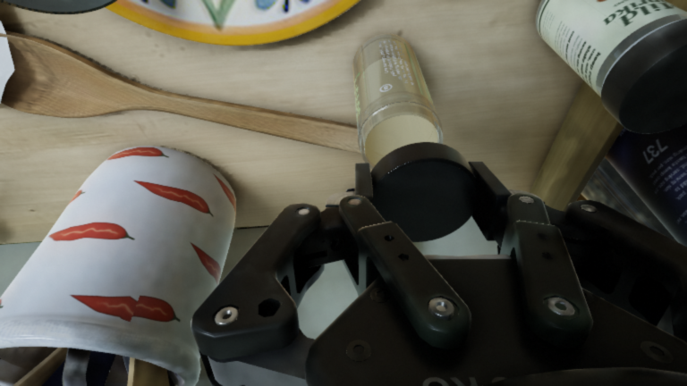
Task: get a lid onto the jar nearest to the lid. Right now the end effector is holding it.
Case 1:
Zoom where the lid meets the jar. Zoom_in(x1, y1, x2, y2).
zoom_in(320, 80, 490, 250)
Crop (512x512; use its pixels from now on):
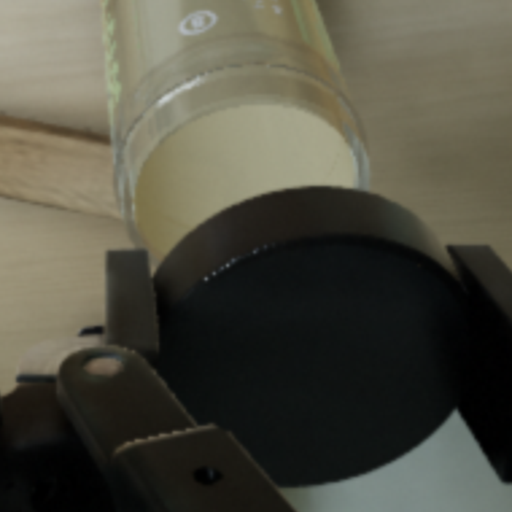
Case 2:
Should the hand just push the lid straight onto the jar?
Not yet. Tilt the lid's rear end 8.4° away from the viewer, pivoting on its leading end. Shift the lid 4 mm to the left. Then guide it straight on.
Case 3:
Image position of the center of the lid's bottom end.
(295, 323)
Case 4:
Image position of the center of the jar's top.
(244, 200)
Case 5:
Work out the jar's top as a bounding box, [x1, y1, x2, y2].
[122, 95, 371, 289]
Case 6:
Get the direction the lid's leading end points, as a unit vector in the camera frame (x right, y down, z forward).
[0.00, -0.62, 0.79]
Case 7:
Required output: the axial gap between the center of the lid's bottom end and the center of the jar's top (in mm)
33
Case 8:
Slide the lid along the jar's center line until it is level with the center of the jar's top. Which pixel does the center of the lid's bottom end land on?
(264, 194)
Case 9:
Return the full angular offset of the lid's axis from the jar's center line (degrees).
8.6
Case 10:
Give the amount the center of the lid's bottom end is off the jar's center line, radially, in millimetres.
4
